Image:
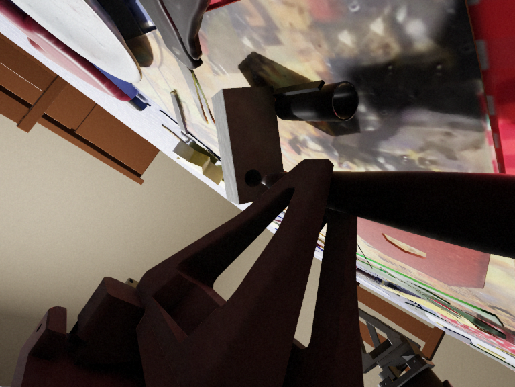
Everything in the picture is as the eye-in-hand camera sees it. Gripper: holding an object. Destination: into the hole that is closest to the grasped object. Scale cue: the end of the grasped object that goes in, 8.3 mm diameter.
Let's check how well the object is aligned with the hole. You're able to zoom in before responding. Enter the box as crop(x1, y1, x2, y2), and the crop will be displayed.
crop(200, 120, 300, 220)
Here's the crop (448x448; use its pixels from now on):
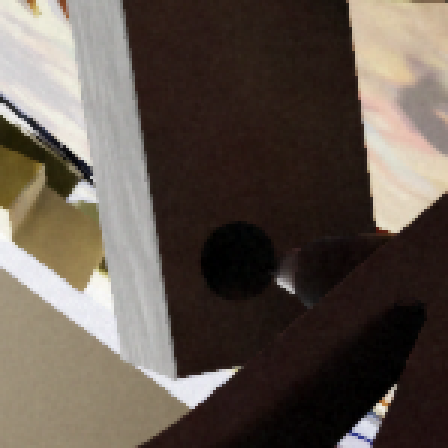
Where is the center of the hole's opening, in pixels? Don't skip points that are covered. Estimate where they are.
(238, 261)
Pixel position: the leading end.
(269, 266)
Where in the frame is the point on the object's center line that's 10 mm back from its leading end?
(315, 272)
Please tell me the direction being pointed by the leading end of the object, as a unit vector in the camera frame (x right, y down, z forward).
[-0.49, -0.11, 0.87]
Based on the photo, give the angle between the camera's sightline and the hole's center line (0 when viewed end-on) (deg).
21
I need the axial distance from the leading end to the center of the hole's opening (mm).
2.3
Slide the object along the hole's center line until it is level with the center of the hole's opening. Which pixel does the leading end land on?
(262, 265)
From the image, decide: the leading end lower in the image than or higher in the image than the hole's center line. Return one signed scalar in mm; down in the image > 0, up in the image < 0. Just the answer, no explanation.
0.1
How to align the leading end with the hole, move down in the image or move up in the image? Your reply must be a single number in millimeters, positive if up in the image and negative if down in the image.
0.1
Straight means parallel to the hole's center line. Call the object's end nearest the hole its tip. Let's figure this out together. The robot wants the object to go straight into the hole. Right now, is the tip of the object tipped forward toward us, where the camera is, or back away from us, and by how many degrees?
Forward toward us, 7 degrees.
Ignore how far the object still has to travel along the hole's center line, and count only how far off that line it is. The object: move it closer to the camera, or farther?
Closer
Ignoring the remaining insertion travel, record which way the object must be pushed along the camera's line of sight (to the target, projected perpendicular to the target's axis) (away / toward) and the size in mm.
Toward, 3.0 mm
